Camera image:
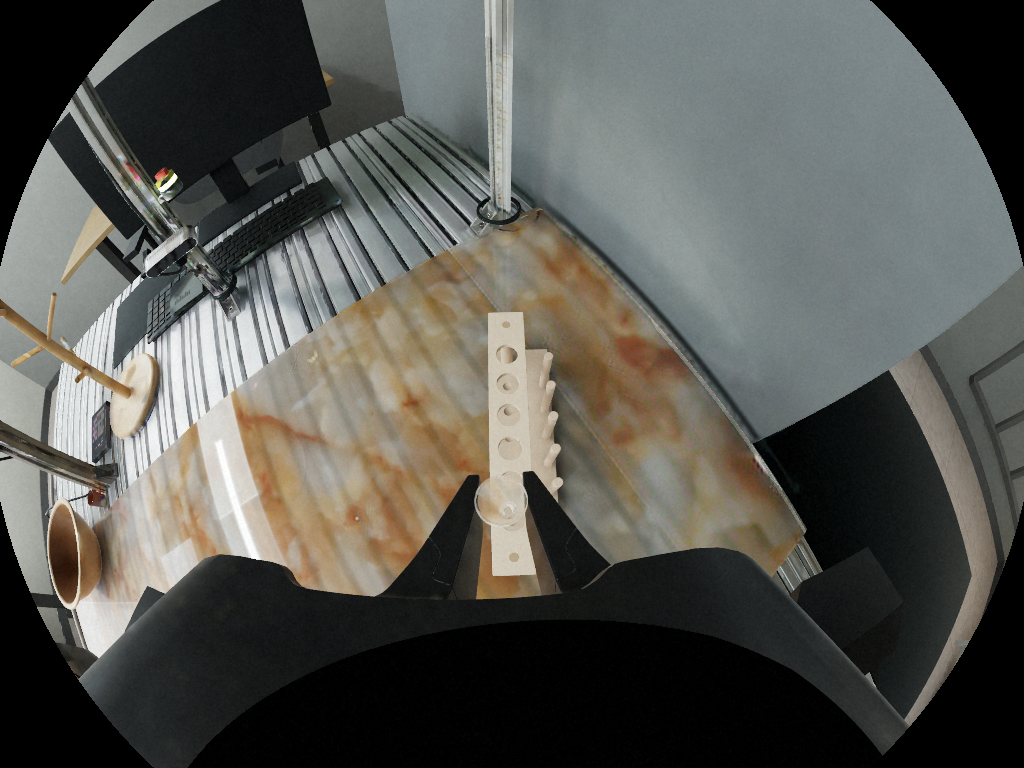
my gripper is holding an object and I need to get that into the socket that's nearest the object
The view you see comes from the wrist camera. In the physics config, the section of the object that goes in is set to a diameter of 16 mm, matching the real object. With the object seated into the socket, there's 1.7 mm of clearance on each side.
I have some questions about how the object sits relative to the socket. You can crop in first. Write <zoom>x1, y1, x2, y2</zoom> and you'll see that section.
<zoom>460, 460, 560, 560</zoom>
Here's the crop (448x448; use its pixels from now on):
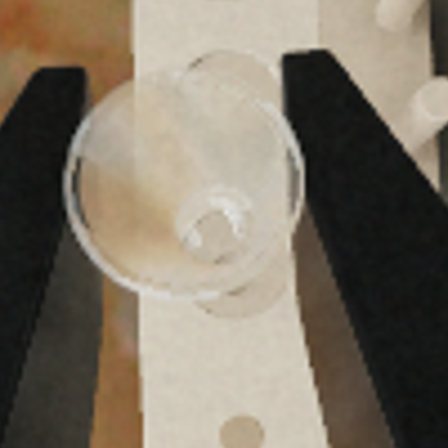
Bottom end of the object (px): [217, 226]
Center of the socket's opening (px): [235, 263]
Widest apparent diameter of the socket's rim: 113 px
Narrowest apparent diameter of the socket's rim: 109 px
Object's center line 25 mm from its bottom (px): [215, 223]
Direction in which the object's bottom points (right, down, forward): [0.00, 0.36, 0.93]
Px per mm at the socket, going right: 5.7

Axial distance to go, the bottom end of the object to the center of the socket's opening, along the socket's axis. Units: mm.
Hard to tell when looking along the axis: probably 0 to 24 mm. A side view would help.
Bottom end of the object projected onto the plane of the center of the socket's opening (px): [217, 226]
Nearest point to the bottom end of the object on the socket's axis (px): [235, 262]

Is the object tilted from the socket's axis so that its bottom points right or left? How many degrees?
Right, 1 degree

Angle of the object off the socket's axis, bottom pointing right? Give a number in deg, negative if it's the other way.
1

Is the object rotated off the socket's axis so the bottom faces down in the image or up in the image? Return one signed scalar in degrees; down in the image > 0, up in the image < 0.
-2

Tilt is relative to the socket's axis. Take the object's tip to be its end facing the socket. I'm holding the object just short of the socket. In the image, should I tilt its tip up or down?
Down

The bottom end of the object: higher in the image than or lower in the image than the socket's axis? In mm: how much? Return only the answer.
Higher, 6.4 mm

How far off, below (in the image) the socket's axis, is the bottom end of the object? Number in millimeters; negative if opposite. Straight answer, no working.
-6.4
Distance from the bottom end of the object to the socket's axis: 7.2 mm
